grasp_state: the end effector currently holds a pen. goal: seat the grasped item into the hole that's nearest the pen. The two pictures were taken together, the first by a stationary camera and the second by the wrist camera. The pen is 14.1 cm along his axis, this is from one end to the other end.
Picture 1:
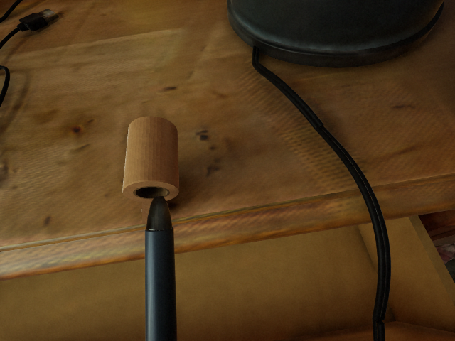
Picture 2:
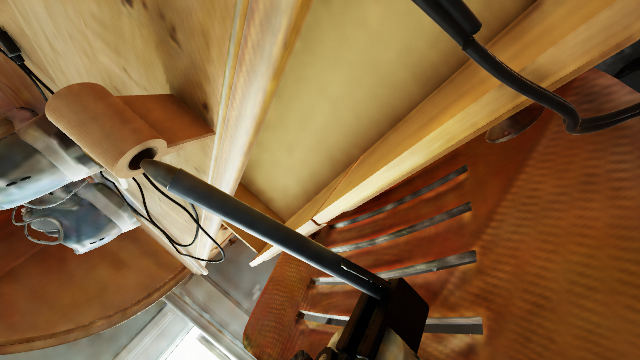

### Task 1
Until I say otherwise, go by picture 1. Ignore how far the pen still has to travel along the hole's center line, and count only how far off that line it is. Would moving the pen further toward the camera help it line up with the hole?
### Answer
No
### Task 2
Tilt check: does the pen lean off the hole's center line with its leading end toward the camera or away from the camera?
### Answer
Toward
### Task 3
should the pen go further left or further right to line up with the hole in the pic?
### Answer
further left
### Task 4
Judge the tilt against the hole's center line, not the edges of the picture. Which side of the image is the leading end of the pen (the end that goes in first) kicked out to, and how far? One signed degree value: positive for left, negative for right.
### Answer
2°
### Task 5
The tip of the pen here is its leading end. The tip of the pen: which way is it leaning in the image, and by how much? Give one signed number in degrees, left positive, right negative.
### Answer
2°
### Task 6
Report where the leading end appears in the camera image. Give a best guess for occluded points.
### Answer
[158, 195]
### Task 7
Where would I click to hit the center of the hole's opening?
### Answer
[151, 193]
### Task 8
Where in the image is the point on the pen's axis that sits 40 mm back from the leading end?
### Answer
[160, 312]
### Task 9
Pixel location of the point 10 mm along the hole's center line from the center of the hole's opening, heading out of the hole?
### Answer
[151, 217]
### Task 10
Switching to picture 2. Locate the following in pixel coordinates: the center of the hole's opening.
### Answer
[143, 159]
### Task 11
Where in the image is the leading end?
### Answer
[141, 161]
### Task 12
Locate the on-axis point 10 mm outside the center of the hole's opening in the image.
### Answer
[163, 176]
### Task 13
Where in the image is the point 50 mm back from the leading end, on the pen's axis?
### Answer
[260, 225]
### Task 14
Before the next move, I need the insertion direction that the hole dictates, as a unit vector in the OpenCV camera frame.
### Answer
[-0.74, -0.67, -0.06]
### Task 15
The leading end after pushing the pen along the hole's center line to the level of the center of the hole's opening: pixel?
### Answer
[136, 157]
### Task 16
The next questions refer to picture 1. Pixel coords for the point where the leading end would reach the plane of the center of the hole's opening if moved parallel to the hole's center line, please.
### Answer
[159, 189]
